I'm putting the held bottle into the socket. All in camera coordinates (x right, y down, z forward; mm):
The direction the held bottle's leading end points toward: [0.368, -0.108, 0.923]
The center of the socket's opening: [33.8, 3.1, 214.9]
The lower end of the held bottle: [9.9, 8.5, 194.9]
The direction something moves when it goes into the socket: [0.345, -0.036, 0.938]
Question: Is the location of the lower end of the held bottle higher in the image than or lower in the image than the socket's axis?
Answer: lower
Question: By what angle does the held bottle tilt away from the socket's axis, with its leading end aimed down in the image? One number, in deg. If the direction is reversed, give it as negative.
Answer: -4
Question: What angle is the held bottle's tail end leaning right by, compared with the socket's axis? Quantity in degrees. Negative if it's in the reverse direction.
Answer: -1
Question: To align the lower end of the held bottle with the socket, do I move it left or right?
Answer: right
